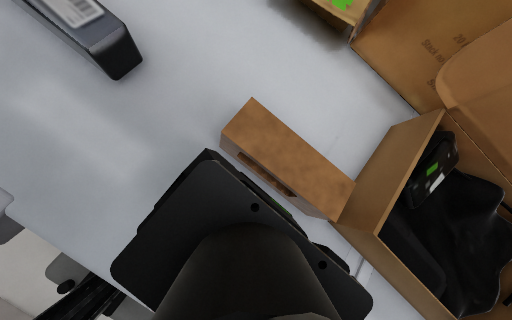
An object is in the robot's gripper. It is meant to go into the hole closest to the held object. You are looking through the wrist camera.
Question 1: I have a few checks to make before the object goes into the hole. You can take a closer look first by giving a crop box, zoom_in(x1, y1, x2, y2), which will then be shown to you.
zoom_in(190, 140, 350, 300)
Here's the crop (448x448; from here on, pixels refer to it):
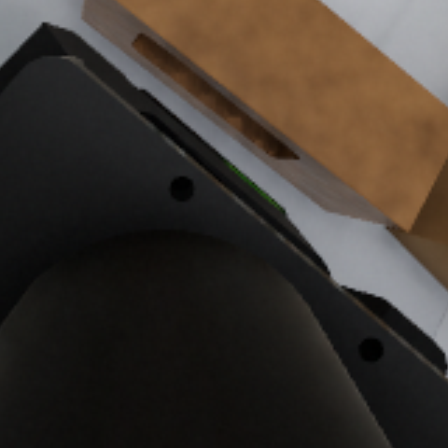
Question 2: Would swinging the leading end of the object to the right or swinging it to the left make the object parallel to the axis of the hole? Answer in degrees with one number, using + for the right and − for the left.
-3
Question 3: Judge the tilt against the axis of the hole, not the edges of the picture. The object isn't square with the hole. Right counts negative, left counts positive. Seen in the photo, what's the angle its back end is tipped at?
3°
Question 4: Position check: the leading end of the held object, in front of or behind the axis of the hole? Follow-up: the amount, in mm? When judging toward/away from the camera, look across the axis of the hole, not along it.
Can't tell exactly from this view: probably between 15.0 mm in front and 2.0 mm behind. A closer look or another angle would help.
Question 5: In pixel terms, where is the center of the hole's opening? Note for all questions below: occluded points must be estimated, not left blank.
(212, 99)
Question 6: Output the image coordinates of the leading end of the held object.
(209, 149)
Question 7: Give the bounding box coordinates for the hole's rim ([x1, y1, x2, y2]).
[130, 29, 304, 159]
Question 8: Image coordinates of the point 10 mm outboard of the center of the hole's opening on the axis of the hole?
(198, 120)
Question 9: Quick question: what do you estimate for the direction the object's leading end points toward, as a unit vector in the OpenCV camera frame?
[0.62, -0.73, 0.29]
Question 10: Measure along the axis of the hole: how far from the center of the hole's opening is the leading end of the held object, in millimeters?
17.2 mm
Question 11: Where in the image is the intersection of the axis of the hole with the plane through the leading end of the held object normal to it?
(187, 135)
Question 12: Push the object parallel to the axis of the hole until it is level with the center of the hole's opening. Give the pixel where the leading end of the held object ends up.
(234, 112)
